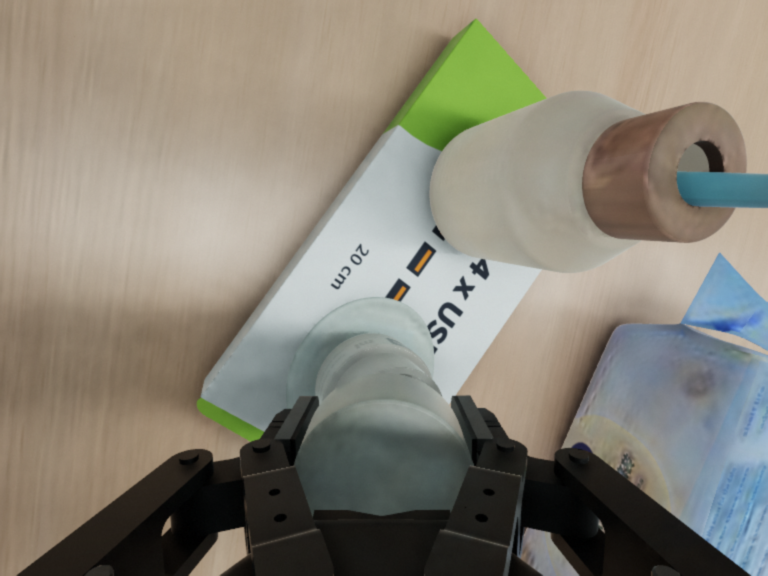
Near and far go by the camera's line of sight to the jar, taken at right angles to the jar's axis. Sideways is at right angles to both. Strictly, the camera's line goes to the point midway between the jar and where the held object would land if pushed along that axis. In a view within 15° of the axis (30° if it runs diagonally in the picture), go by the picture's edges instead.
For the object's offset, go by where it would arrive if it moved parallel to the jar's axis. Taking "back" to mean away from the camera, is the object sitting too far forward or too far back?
too far forward
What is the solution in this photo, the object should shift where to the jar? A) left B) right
B
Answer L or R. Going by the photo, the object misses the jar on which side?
L
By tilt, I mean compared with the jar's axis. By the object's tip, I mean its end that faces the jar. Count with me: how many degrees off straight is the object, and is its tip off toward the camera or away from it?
11.4 degrees, away from the camera.
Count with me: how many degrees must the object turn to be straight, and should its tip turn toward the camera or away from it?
11.4 degrees, toward the camera.
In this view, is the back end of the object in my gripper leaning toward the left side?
Yes
